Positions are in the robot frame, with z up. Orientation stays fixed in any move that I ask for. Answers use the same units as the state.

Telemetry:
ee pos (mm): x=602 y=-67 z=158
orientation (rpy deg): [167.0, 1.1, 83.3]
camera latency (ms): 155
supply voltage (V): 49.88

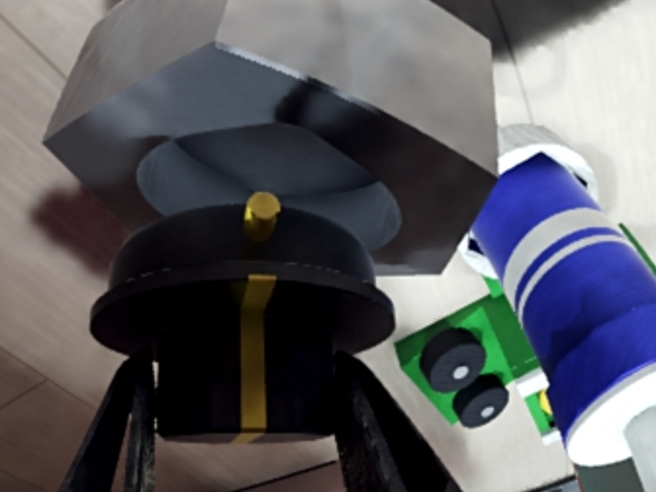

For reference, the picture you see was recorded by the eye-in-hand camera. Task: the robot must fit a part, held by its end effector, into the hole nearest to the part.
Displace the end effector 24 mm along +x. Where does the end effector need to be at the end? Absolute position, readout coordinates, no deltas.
x=626 y=-67 z=158

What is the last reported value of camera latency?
155 ms
